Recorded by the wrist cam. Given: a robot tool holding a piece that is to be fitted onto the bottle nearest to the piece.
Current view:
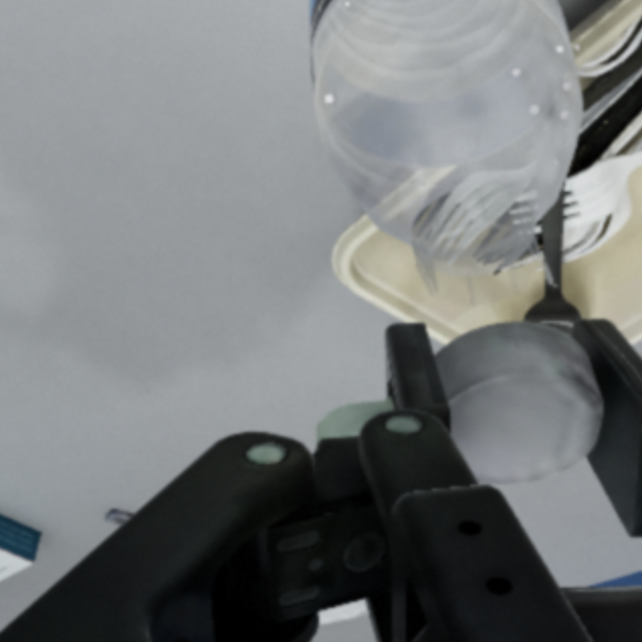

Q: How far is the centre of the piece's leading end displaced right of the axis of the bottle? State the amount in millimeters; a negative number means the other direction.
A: +0.4
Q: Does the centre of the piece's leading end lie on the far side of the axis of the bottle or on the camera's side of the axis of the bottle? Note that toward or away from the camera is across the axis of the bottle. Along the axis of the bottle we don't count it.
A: Far side
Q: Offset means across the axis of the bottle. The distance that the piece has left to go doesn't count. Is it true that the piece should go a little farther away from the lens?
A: No
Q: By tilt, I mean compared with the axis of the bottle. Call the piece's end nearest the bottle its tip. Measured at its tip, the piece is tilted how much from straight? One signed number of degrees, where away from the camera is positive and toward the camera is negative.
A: +4.8°
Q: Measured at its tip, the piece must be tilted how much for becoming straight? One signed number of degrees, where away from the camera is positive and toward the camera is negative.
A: -4.8°
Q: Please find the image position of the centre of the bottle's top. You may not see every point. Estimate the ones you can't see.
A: (479, 265)
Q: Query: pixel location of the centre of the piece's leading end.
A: (504, 378)
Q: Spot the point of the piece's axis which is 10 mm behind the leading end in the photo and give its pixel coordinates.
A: (515, 424)
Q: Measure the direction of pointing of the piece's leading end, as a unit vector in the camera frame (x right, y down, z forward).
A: [-0.04, -0.63, 0.78]
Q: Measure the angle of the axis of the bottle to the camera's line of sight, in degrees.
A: 47.5°
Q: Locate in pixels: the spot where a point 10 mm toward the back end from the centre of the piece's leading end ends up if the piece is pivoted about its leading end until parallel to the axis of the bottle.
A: (514, 427)
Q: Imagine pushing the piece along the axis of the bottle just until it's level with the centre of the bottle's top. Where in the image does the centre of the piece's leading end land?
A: (483, 276)
